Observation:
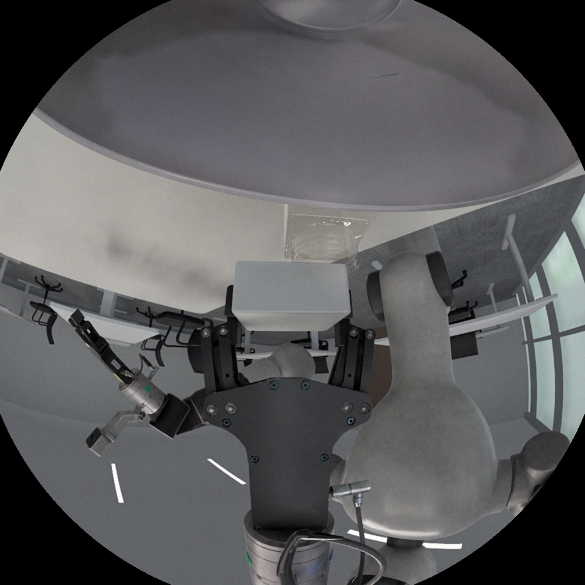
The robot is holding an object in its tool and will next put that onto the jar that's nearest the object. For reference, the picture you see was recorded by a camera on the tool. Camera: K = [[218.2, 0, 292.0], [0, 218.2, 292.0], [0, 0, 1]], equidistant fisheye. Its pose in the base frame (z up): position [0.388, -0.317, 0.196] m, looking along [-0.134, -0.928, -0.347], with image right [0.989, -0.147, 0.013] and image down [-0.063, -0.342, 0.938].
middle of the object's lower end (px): (288, 282)
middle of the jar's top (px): (326, 270)
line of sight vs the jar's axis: 64°
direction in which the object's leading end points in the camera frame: [-0.01, -0.95, 0.32]
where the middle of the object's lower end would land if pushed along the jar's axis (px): (288, 264)

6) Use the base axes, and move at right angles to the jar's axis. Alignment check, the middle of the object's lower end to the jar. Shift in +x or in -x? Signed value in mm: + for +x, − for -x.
24

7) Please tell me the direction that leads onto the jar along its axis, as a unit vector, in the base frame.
[0.00, 0.00, -1.00]

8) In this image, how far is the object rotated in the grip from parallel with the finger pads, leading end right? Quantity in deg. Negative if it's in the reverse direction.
0

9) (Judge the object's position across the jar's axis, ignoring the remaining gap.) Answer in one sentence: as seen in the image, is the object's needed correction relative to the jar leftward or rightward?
Its needed correction is rightward.

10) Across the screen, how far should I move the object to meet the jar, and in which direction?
25 mm to the right

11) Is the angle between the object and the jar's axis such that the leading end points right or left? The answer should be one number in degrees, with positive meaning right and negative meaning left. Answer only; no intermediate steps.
0

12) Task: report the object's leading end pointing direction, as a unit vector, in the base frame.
[0.01, 0.03, -1.00]

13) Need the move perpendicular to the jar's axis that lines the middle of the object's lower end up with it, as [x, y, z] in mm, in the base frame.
[23.9, -12.8, 0.0]

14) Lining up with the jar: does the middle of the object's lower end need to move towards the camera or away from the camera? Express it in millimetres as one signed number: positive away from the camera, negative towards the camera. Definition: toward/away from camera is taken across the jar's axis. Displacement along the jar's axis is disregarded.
11

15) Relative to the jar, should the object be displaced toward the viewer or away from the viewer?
Away from the viewer

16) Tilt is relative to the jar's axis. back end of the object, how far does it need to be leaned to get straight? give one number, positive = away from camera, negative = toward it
-2°
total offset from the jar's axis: 27 mm
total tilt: 2°
